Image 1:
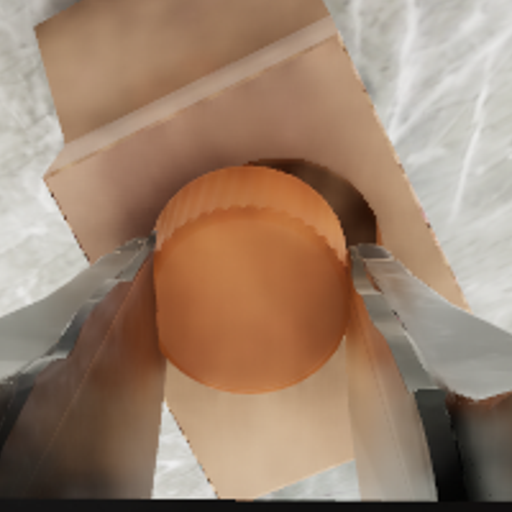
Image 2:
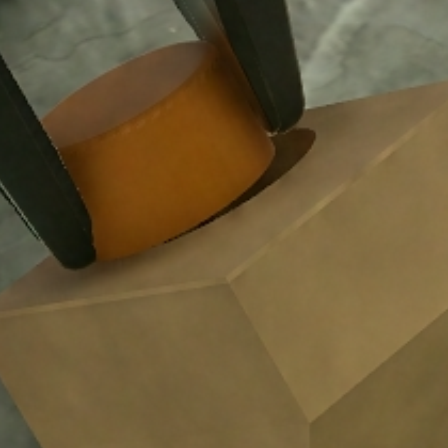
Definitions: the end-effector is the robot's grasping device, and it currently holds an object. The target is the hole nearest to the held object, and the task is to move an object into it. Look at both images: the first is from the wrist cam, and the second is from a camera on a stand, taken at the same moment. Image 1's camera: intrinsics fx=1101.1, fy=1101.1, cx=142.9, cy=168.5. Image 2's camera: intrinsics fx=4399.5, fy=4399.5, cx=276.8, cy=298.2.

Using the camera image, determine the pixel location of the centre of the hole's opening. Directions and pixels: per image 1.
(280, 255)
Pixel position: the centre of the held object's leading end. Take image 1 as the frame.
(247, 257)
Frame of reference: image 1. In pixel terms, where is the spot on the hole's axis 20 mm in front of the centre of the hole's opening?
(282, 307)
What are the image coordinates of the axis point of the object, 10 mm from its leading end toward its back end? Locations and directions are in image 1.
(246, 287)
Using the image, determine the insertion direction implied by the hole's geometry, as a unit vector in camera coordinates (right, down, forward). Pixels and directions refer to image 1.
[0.11, -0.26, 0.96]
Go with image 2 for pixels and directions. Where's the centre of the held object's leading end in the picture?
(175, 198)
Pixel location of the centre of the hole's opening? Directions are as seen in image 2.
(214, 190)
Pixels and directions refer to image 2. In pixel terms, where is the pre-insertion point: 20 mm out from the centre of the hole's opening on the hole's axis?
(136, 55)
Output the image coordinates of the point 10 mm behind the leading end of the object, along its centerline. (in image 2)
(138, 132)
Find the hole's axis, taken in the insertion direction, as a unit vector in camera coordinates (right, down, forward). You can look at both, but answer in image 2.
[0.49, 0.84, 0.25]
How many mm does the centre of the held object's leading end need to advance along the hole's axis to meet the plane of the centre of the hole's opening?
1.6 mm
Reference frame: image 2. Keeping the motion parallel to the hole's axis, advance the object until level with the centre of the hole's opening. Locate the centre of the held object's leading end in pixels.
(182, 209)
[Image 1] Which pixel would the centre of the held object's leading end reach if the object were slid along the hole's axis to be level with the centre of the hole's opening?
(247, 254)
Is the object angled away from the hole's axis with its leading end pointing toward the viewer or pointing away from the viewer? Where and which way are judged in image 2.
away
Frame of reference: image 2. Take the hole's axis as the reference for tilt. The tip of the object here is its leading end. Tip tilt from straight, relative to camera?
4.3° away from the camera.
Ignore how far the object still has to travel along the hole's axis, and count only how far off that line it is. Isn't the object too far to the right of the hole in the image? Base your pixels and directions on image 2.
No
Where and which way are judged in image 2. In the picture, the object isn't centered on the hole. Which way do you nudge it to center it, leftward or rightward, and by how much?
Rightward, 4.8 mm
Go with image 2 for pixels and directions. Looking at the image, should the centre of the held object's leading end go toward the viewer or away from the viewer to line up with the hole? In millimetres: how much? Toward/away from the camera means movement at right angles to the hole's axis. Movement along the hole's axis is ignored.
0.4 mm away
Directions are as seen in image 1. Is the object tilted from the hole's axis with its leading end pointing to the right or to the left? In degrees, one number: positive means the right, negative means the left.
-0.5
